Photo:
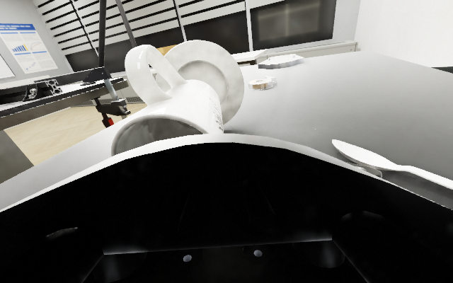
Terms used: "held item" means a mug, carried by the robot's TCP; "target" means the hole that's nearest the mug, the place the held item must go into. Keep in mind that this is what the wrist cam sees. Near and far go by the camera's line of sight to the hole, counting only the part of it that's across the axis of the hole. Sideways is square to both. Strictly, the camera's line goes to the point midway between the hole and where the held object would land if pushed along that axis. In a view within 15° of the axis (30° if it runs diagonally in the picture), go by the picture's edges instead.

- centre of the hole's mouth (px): [200, 90]
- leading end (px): [195, 105]
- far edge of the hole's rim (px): [191, 114]
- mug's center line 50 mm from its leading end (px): [188, 121]
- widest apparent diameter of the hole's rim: 58 px
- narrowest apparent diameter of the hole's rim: 54 px
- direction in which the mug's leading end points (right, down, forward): [0.00, -0.53, 0.85]
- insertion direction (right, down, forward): [-0.03, -0.48, 0.88]

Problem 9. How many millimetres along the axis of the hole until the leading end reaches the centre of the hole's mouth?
Can't tell exactly when looking along the axis: probably 6 to 33 mm. A look from the side would settle it.
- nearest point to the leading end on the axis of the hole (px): [199, 92]
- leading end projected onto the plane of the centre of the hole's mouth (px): [196, 102]
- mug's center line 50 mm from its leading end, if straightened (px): [189, 119]

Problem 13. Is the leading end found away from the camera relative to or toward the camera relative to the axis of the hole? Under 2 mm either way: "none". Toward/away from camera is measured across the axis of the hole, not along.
away

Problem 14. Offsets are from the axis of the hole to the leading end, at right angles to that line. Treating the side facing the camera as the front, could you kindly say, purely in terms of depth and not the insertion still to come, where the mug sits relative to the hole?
Behind it

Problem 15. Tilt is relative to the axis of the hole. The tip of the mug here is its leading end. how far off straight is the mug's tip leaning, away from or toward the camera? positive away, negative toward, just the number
-4°

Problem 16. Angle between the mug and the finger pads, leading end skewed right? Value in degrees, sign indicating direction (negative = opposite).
+3

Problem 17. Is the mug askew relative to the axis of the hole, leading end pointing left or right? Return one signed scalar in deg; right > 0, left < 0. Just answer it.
0
